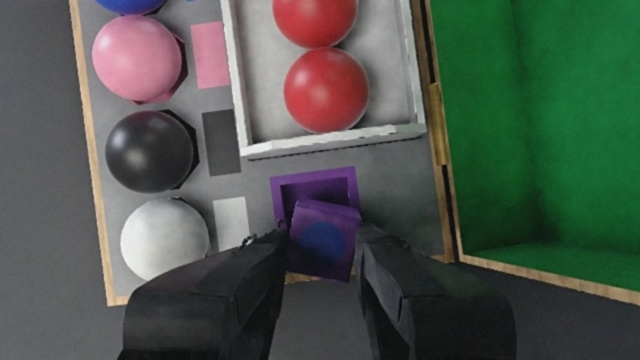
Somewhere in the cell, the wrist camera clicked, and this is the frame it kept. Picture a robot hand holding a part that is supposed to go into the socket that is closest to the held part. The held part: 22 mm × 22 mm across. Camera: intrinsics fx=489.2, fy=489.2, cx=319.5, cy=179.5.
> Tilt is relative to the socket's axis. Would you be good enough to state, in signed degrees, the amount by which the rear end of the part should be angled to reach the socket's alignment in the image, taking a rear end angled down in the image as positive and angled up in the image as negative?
-5°

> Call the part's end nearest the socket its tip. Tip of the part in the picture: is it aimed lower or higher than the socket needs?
higher

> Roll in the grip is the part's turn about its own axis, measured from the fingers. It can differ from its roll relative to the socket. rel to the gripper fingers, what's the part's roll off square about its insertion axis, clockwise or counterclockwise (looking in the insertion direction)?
clockwise

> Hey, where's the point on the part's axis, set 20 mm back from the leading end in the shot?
[322, 243]

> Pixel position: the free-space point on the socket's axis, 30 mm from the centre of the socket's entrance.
[315, 220]

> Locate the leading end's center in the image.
[322, 231]

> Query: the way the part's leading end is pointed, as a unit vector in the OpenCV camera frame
[0.02, -0.09, 1.00]

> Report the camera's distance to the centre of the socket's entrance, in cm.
18.2 cm

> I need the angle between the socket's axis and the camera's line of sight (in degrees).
4°

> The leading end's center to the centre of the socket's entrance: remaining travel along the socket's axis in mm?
Unclear from nearly end-on: probably 0 to 13 mm. A look from the side would help.

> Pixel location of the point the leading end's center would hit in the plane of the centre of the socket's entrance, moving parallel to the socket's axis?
[322, 231]

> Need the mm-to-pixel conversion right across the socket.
2.7

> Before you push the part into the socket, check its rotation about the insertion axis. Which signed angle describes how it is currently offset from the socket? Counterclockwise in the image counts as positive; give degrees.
-18°

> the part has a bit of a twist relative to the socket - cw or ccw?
cw

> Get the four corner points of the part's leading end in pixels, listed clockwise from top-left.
[299, 196], [358, 208], [346, 266], [287, 254]

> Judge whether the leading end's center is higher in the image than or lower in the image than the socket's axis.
Lower
